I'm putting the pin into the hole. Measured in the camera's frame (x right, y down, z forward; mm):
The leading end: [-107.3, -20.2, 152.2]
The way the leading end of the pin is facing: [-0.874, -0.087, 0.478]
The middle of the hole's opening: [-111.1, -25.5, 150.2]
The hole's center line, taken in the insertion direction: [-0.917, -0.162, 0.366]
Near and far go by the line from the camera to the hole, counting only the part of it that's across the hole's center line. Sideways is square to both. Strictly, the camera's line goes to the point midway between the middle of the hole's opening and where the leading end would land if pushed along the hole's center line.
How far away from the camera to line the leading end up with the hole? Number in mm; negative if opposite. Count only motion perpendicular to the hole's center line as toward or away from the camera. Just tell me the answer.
-3

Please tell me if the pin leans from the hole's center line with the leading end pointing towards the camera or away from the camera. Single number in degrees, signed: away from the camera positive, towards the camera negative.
7

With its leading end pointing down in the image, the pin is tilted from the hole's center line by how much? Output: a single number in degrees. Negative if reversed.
4

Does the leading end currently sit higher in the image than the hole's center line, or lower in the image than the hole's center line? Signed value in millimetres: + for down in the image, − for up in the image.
5
